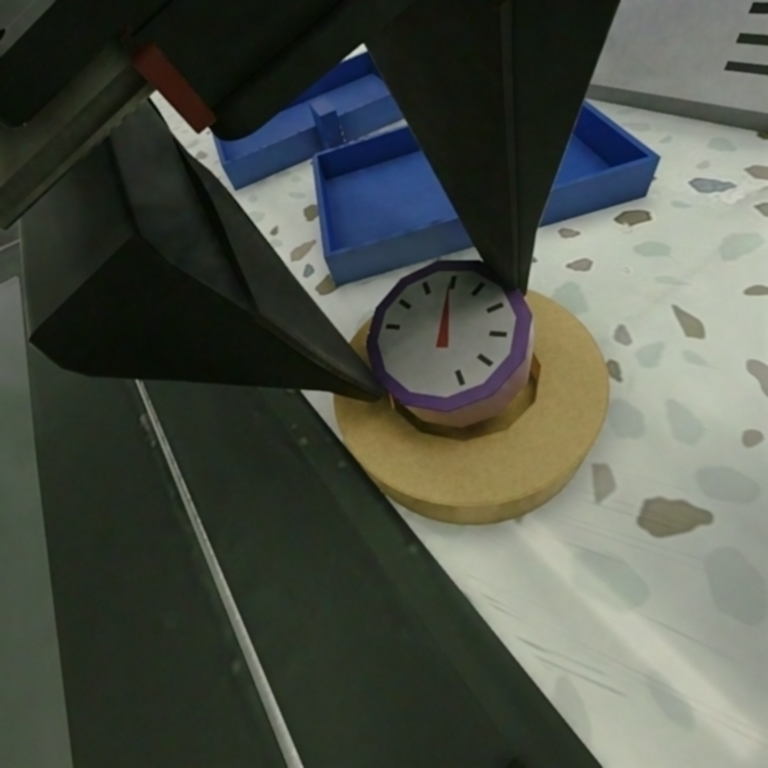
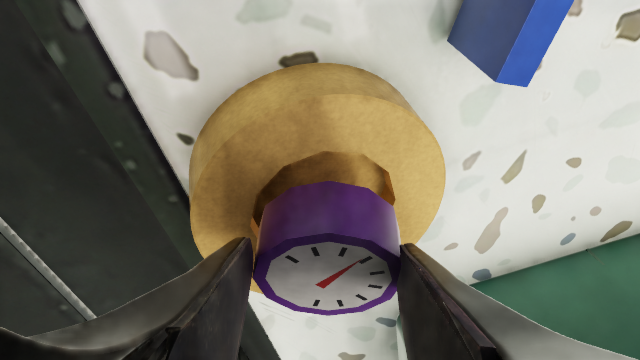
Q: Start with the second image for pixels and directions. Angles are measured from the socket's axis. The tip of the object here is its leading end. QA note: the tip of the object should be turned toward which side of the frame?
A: Left
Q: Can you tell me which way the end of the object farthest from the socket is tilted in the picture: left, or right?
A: Left
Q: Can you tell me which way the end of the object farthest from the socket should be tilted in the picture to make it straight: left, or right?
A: Right
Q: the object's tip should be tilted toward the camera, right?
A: no
